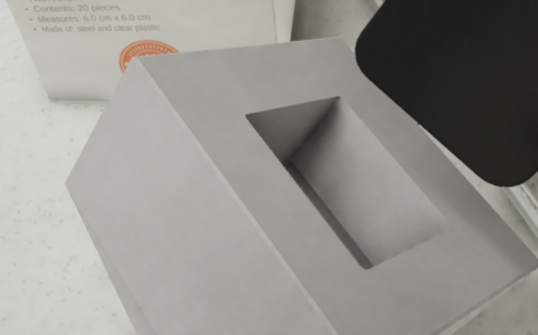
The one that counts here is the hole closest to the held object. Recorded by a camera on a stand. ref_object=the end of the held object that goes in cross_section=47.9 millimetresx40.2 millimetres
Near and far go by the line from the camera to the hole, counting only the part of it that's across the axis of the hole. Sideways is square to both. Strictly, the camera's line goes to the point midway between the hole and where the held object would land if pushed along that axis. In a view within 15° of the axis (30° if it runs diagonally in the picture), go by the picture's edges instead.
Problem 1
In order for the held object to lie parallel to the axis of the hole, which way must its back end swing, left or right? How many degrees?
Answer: 0 degrees
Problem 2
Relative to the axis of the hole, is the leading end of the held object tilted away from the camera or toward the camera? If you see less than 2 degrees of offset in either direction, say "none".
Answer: none
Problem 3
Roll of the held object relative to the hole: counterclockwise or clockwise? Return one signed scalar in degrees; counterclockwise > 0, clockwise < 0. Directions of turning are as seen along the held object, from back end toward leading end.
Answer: 14
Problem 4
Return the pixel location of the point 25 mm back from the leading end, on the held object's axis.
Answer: (520, 24)
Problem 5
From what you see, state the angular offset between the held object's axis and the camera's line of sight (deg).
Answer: 66 degrees
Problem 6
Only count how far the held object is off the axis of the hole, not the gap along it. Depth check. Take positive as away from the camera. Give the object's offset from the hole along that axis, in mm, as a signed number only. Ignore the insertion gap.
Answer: -1
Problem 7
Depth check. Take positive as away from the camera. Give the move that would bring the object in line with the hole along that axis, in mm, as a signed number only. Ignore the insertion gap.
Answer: +1
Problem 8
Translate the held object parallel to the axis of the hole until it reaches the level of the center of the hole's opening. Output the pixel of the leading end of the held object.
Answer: (366, 189)
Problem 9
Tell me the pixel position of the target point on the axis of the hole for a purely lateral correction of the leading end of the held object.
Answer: (430, 83)
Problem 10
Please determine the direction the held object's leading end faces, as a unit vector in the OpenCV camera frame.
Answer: [-0.45, 0.66, 0.60]
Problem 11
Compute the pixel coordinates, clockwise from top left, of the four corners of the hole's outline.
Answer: (243, 114), (340, 95), (453, 227), (364, 271)
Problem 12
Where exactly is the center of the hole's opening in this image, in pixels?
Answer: (351, 172)
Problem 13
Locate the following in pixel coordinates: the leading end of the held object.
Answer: (448, 101)
